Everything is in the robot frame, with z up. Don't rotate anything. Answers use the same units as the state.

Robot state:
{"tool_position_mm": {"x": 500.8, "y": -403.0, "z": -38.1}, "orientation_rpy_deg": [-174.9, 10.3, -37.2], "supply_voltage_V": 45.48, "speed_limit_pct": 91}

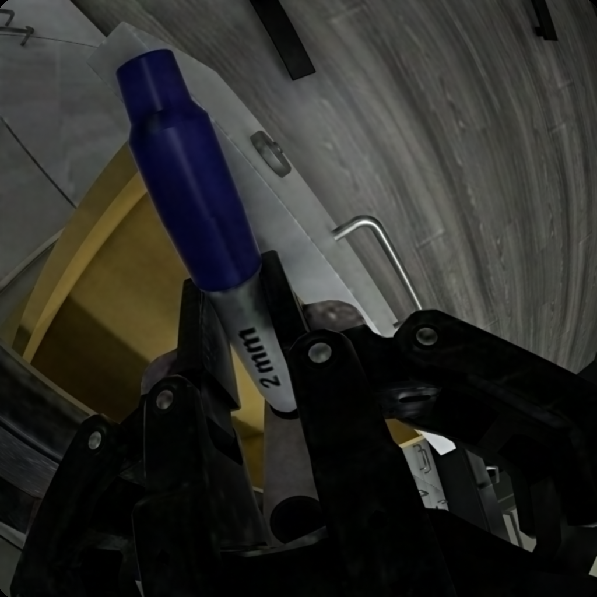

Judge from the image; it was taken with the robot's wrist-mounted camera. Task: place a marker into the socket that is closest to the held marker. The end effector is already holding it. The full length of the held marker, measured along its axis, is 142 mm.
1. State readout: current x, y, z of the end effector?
{"x": 500.8, "y": -403.0, "z": -38.1}
